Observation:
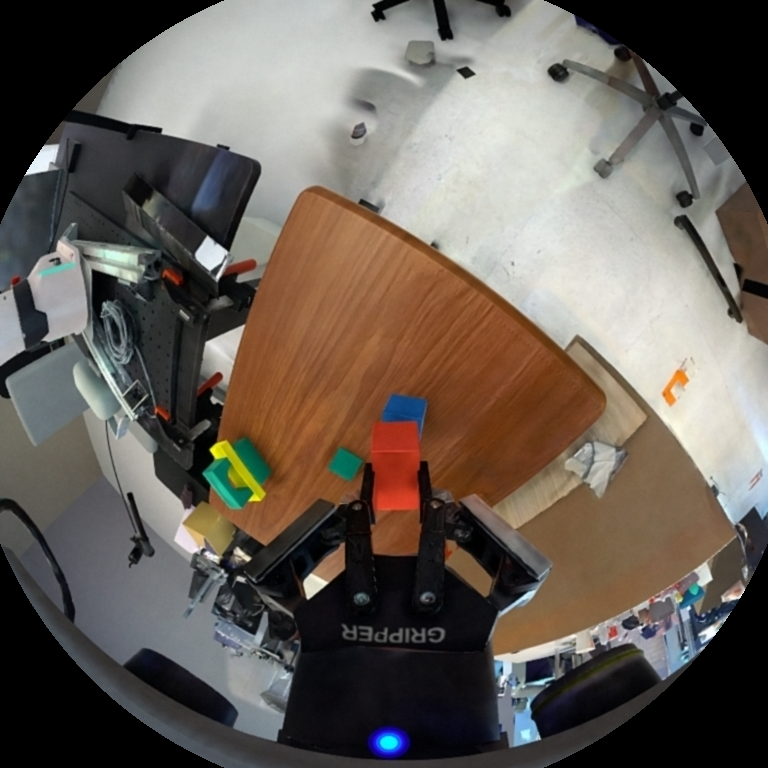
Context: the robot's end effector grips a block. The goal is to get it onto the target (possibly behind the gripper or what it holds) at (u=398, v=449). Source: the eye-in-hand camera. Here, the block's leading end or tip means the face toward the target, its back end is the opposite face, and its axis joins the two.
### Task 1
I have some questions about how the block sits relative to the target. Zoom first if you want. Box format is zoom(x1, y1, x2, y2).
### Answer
zoom(310, 370, 450, 510)
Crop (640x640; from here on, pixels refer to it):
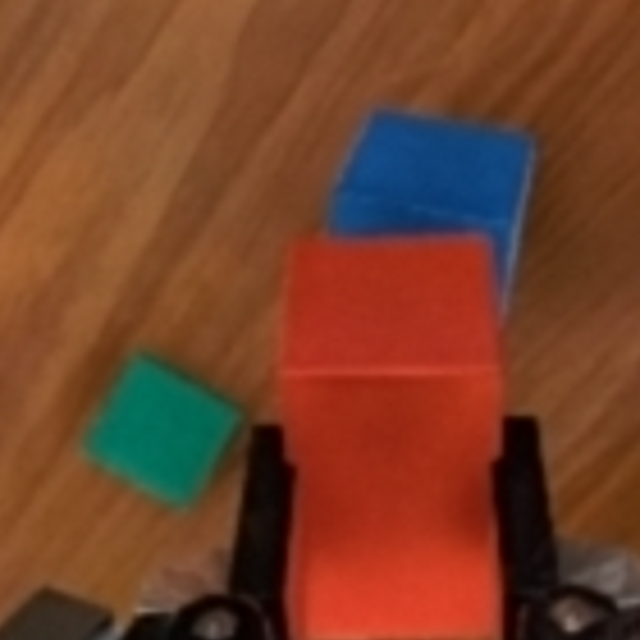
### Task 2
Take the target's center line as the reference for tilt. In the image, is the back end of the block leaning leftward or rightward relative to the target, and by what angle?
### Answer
Rightward, 13°
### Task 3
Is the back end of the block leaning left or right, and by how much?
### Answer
Right, 13°
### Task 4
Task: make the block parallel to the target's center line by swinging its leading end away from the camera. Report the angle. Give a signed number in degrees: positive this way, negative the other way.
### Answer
1
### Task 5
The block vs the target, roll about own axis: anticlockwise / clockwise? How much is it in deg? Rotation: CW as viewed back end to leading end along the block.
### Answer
5 degrees anticlockwise
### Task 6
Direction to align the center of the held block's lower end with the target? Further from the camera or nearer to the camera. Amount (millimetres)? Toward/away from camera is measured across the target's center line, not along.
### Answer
2 mm further
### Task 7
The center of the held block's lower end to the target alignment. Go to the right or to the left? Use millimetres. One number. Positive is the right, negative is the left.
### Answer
1
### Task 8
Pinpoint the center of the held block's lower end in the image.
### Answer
(395, 382)
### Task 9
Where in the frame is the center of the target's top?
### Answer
(406, 362)
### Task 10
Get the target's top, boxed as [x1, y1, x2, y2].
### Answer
[314, 193, 514, 505]
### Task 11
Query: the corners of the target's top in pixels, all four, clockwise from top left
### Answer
(327, 193), (514, 225), (473, 505), (314, 474)
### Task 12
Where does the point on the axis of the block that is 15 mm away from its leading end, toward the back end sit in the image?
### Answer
(395, 450)
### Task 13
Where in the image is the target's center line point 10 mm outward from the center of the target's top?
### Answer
(393, 401)
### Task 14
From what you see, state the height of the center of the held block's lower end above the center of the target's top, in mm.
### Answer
7
